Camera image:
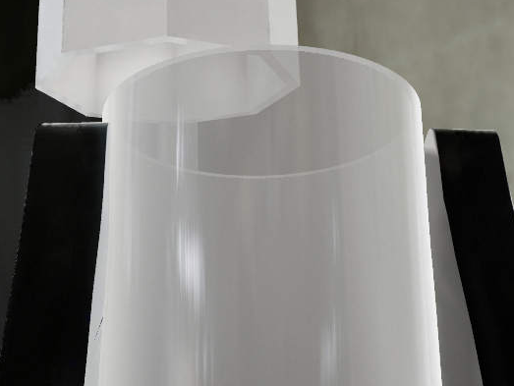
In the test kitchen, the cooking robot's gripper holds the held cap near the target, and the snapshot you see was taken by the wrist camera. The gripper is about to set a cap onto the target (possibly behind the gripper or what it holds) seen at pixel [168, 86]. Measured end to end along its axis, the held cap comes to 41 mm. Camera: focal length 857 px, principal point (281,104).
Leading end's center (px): (262,122)
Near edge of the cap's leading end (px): (270,44)
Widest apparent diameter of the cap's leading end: 318 px
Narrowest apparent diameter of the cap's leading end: 133 px
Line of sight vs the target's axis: 70°
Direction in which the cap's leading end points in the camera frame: [-0.03, -0.90, 0.43]
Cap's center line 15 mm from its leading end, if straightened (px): (267,254)
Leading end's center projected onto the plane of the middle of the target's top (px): (261,84)

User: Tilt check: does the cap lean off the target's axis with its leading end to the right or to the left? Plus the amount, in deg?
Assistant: Right, 1°

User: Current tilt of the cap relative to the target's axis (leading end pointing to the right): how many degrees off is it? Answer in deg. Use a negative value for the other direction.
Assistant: 1

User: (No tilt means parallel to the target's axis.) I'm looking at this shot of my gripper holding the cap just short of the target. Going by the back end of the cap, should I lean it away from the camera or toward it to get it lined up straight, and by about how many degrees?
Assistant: Away from the camera, 7°

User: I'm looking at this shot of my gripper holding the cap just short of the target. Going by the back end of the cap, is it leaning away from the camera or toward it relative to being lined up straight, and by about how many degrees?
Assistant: Toward the camera, 7°
